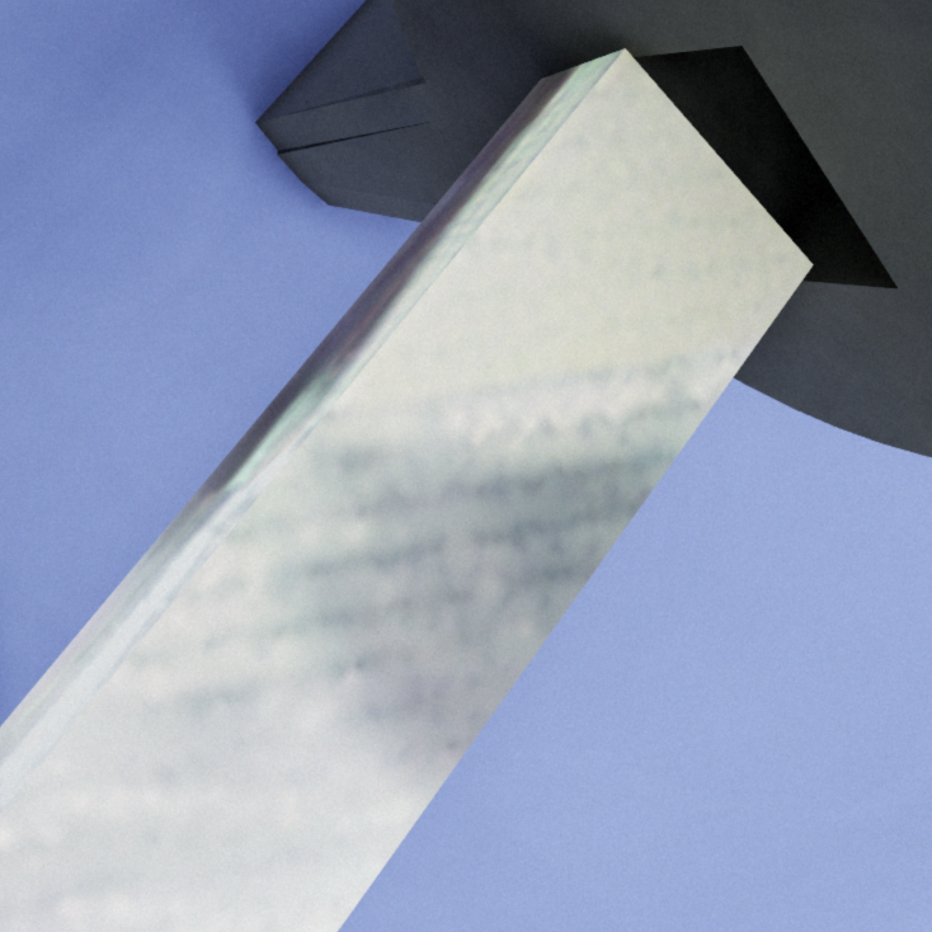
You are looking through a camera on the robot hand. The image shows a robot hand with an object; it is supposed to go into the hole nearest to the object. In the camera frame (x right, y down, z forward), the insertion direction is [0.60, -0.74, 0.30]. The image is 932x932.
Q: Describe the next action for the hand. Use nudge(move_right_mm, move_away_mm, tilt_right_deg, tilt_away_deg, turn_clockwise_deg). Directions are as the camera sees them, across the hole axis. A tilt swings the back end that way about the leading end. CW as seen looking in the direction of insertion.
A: nudge(4.7, -5.5, 0, -1, 10)
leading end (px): [674, 170]
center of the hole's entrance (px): [752, 174]
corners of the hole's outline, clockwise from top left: [606, 58], [742, 45], [899, 290], [761, 277]
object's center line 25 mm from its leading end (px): [477, 422]
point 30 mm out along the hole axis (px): [509, 500]
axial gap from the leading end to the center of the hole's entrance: 0 mm
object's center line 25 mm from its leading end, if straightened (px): [480, 422]
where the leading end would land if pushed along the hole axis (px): [677, 165]
